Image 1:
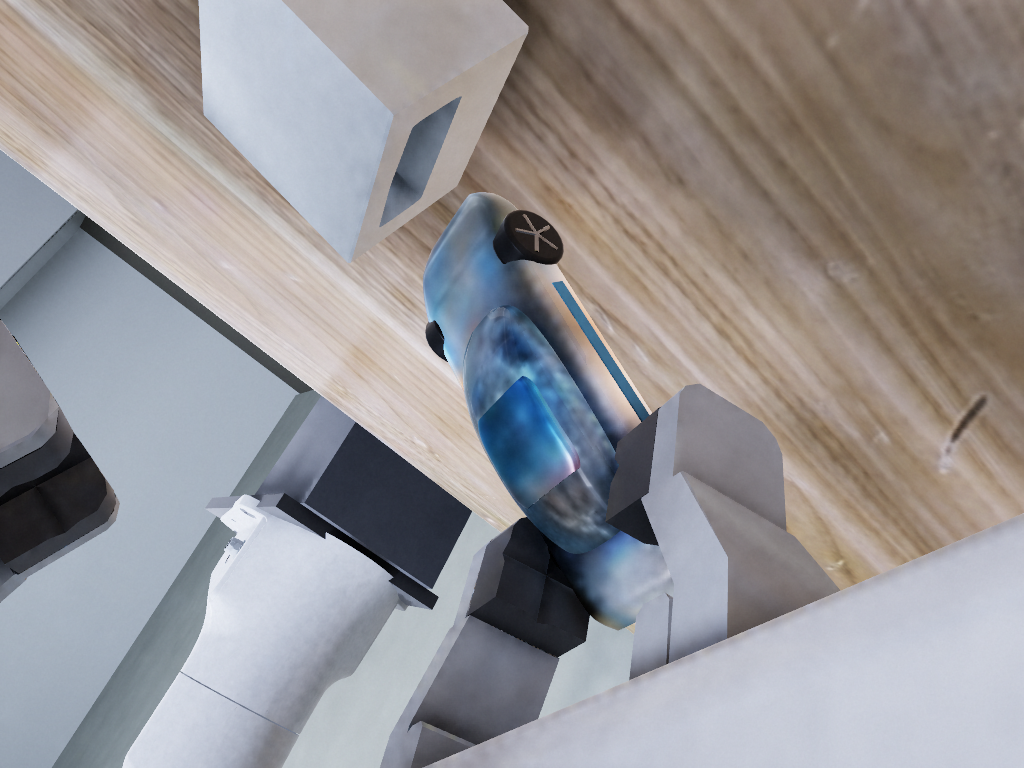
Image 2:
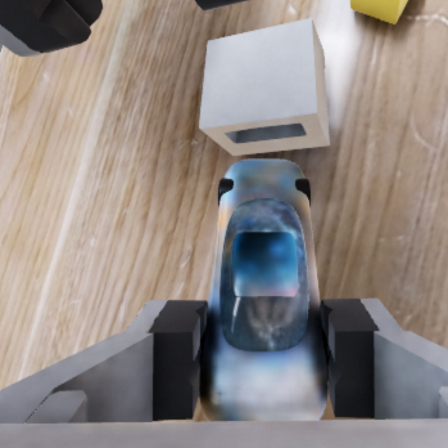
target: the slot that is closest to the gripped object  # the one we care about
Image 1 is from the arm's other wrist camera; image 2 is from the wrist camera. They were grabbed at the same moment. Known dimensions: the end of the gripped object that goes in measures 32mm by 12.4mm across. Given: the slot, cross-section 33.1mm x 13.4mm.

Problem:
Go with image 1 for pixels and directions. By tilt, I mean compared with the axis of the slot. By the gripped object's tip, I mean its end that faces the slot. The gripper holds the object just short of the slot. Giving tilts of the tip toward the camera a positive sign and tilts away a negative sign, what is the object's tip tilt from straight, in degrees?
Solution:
-17°
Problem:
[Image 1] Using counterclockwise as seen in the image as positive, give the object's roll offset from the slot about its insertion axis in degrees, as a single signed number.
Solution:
-18
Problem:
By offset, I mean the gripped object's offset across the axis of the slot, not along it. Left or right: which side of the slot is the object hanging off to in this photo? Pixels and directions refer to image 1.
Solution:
left
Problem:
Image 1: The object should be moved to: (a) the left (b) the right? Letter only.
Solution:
b
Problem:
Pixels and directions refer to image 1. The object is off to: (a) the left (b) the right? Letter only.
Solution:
a
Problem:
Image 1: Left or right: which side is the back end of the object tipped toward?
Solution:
Left
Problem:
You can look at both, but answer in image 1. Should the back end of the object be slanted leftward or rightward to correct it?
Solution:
It should be slanted rightward.
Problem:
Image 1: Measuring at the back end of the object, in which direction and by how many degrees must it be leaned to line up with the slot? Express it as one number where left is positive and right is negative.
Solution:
-12°
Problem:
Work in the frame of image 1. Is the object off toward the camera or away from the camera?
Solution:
toward the camera
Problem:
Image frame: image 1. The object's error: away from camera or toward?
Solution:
Toward the camera.
